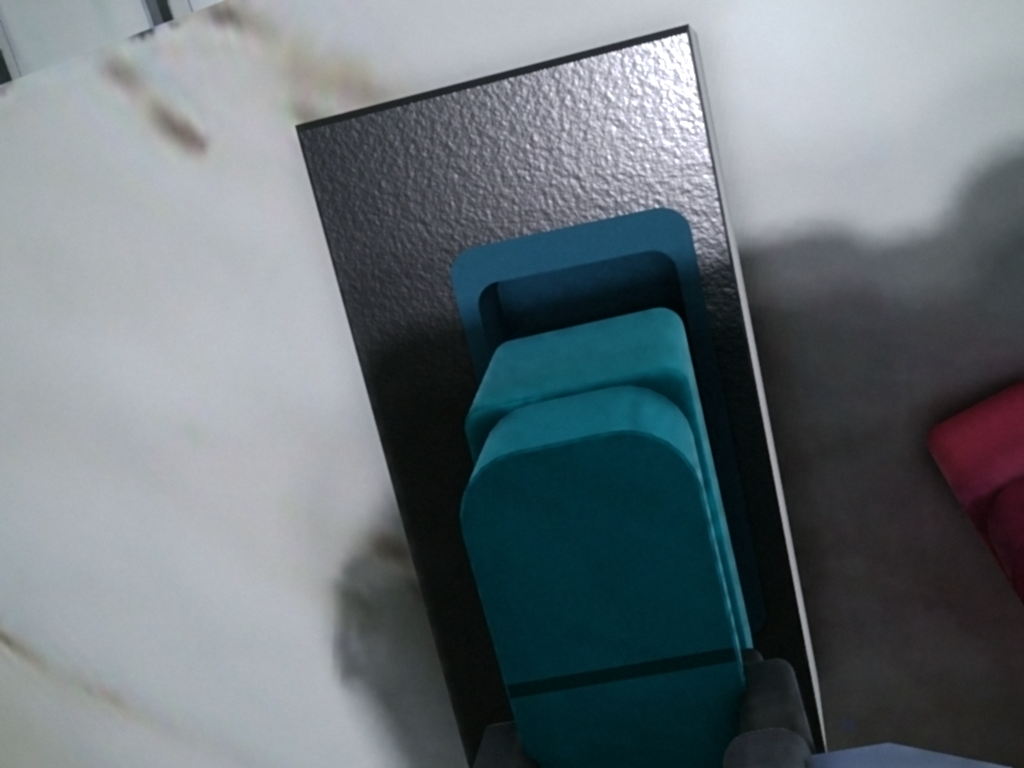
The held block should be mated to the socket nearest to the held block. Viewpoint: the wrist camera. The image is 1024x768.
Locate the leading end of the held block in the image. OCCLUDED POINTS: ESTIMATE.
[624, 501]

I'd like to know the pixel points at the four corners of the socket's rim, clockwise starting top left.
[473, 286], [672, 245], [744, 604], [556, 626]

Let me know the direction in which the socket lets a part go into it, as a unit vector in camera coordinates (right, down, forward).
[0.20, -0.26, 0.94]

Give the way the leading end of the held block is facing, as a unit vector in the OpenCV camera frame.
[0.11, -0.27, 0.96]

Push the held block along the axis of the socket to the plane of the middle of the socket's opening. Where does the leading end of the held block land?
[631, 477]

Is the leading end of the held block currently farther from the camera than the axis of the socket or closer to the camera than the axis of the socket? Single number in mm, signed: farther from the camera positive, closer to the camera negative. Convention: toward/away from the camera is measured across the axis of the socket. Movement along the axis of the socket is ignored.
4

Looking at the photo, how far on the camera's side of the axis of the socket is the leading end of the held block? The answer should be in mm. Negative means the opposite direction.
-4

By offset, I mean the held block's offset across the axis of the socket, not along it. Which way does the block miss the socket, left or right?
right

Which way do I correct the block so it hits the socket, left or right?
left

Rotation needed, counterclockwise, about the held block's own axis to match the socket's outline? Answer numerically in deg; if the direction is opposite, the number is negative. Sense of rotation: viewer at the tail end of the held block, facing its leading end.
-1

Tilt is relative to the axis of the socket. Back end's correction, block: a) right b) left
b

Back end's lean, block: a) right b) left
a
